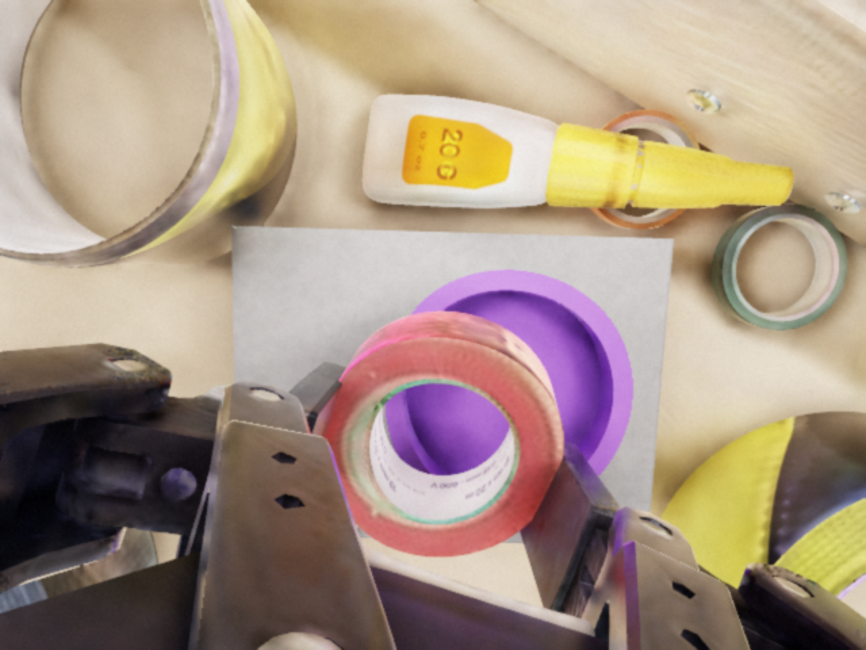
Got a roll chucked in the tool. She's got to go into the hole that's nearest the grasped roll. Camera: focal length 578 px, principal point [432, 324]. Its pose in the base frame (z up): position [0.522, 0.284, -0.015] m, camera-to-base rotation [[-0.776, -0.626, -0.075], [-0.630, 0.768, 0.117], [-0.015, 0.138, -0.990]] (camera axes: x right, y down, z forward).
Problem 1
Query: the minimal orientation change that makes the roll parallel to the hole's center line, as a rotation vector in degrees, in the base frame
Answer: [11, 4, 0]

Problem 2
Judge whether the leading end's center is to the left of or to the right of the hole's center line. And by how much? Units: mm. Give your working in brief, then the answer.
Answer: Leading end at [444, 416], hole at [505, 399]
Gap along the axis ≈ 14.1 mm
Pushed straight in, it lands at [443, 400]
Its miss has a component of 60.0 px left
Scale that way ≈ 3.89 px/mm
Offset = 60.0 / 3.89 = 15.4 mm
Answer: 15.4 mm left

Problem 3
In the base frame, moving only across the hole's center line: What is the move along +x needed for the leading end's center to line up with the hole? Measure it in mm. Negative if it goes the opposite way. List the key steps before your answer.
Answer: Move right ≈ 15.4 mm, along [-0.63, -0.78, 0.00]
Move to the far side ≈ 3.0 mm, along [-0.78, 0.63, 0.00]
x: 15.4 × -0.63 + 3.0 × -0.78 = -12.0 mm
Answer: -12.0

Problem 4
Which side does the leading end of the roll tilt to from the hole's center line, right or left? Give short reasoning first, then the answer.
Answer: Leading end at [444, 416]
10 mm back along its center line: [441, 438]
If it were straight, that would be at [444, 430]
The difference has a component of 4.9 px left
At about 4.6 px/mm, that's 4.9 / 4.6 = 1.1 mm
Its tail end leans asin(1.1 / 10) = 6° that way, so its leading end points right
Answer: Right

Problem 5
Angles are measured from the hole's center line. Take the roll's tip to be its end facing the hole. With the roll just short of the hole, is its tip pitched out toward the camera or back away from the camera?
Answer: Out toward the camera
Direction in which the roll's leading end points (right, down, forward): [0.08, -0.32, 0.94]
